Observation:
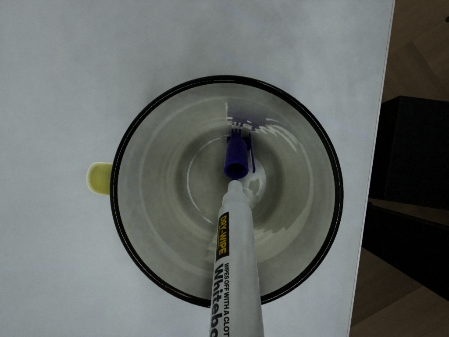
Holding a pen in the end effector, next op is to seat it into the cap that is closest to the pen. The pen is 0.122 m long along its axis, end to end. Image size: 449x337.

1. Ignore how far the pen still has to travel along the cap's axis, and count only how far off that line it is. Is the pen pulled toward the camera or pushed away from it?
pulled
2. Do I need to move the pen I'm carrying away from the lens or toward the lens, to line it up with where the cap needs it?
I need to move it away from the lens.
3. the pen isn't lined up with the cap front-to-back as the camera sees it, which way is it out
forward, toward the camera
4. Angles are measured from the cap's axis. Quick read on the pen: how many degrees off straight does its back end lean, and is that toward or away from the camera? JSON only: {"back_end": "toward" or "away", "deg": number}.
{"back_end": "toward", "deg": 11}
